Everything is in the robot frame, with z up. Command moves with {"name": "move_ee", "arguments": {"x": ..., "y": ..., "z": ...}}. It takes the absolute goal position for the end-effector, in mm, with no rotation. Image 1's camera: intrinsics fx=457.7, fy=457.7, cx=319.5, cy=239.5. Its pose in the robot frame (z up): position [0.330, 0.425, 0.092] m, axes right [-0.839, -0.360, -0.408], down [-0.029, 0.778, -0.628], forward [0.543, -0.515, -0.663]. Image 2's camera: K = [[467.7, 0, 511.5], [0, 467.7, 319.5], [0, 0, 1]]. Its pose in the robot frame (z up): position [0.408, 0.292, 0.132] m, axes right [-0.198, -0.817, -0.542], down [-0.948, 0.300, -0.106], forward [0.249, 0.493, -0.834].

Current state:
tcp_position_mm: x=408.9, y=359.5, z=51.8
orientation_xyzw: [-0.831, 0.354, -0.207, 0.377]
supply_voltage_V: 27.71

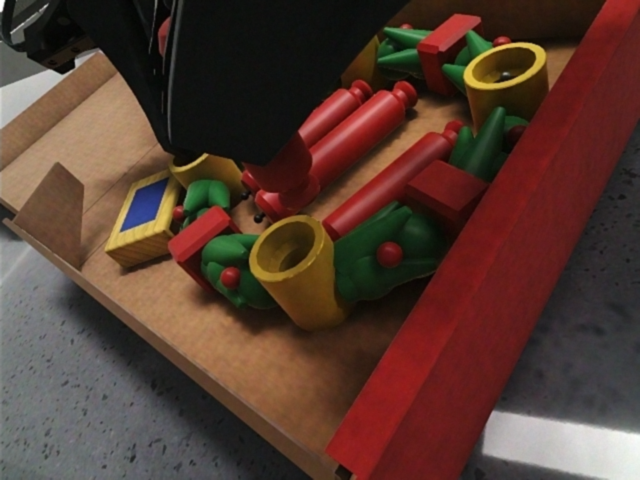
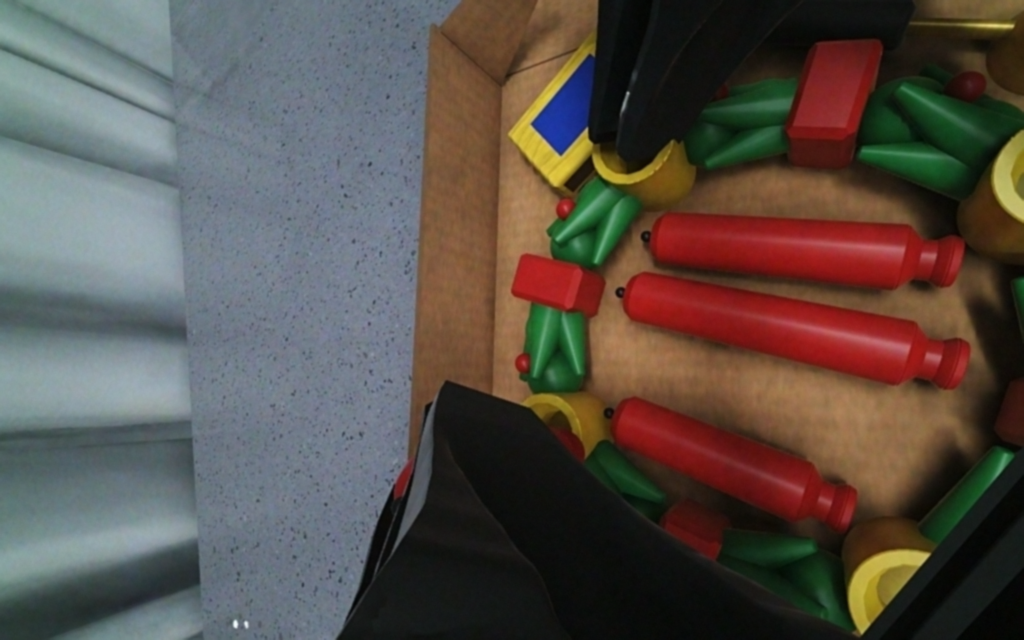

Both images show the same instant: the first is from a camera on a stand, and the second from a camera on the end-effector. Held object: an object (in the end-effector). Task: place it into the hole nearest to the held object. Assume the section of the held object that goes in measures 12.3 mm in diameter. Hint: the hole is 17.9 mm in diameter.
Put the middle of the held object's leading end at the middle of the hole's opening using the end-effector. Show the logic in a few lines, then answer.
Now at x=408.9, y=359.5, z=51.8
Move by x=5.5, y=10.9, z=-9.2
x: 408.9 + 5.5 = 414.4
y: 359.5 + 10.9 = 370.4
z: 51.8 - 9.2 = 42.6
Answer: {"name": "move_ee", "arguments": {"x": 414.4, "y": 370.4, "z": 42.6}}
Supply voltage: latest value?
27.71 V
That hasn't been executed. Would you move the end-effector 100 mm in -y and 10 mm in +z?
{"name": "move_ee", "arguments": {"x": 408.9, "y": 259.5, "z": 61.8}}
